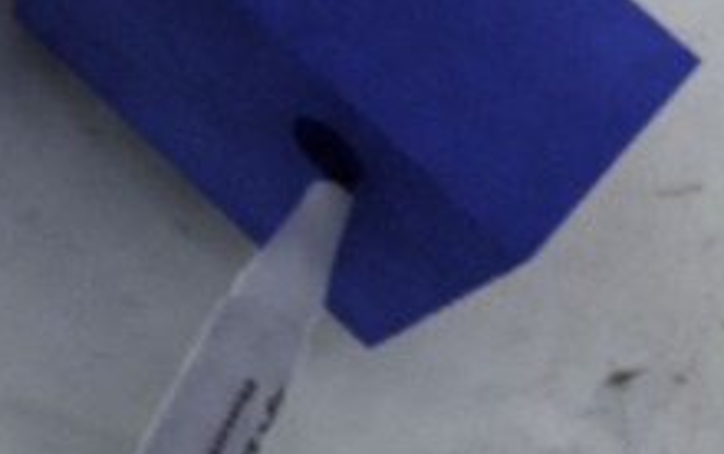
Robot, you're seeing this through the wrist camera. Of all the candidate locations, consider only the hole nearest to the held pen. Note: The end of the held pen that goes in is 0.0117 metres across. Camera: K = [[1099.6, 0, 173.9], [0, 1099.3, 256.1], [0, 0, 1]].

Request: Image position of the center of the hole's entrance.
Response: [327, 151]
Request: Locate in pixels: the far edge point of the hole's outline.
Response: [314, 165]
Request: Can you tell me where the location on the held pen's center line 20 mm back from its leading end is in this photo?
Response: [287, 281]
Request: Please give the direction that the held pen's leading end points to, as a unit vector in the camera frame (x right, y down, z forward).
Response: [0.46, -0.79, 0.41]
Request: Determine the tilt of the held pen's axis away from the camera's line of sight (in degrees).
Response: 57 degrees
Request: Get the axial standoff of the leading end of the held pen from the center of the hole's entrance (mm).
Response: 0 mm
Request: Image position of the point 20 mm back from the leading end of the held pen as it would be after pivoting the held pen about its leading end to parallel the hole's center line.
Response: [251, 265]
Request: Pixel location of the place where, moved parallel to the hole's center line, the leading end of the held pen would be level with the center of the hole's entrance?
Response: [347, 165]
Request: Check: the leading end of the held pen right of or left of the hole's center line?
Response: right
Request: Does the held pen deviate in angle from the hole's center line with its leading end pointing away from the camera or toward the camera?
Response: away
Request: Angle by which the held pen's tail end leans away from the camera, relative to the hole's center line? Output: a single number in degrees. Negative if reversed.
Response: -9
